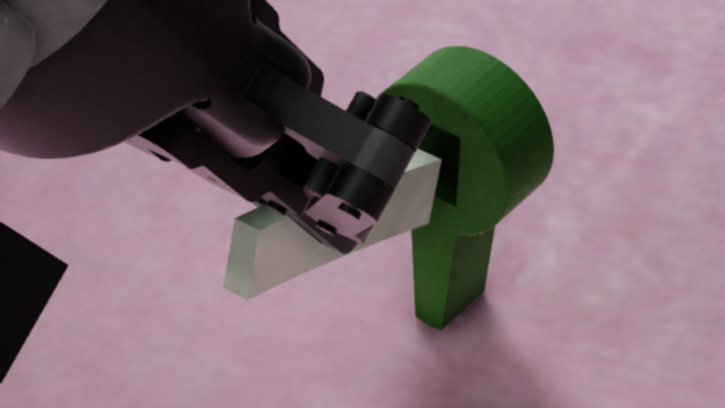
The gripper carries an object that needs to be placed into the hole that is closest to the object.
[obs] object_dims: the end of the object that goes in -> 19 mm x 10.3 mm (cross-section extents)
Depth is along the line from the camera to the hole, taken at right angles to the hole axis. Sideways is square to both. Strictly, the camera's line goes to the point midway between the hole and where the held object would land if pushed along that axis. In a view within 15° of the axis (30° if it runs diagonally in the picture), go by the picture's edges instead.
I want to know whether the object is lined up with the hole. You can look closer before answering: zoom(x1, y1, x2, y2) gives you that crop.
zoom(220, 88, 540, 408)
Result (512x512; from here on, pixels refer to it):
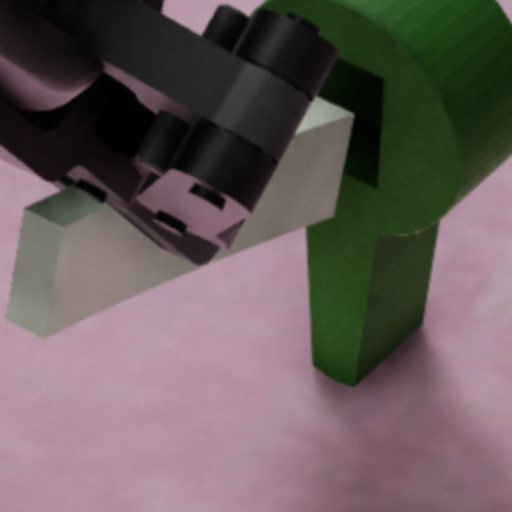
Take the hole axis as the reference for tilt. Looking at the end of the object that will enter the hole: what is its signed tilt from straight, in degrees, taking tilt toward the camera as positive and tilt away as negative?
-14°
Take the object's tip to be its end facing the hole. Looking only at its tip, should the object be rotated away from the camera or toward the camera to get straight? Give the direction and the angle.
Toward the camera, 14°
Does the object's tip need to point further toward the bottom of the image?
No
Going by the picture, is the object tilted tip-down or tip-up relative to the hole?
tip-down
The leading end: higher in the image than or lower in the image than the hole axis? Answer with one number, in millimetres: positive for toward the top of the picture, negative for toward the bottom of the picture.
-2.2
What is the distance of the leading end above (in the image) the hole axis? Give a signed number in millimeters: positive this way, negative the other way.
-2.2
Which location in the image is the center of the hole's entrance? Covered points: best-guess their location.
(344, 117)
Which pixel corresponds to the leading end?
(320, 154)
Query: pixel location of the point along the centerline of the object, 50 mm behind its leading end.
(138, 230)
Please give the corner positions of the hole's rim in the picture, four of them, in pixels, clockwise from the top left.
(310, 43), (384, 79), (377, 189), (305, 154)
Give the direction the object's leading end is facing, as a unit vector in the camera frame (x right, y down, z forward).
[0.59, -0.24, 0.77]
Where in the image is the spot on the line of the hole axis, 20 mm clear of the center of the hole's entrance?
(273, 177)
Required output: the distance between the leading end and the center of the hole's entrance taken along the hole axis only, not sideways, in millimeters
8.8 mm
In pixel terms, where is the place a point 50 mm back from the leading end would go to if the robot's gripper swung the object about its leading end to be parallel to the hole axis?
(133, 312)
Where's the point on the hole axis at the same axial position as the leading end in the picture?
(313, 143)
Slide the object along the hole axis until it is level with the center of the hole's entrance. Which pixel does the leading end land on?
(351, 128)
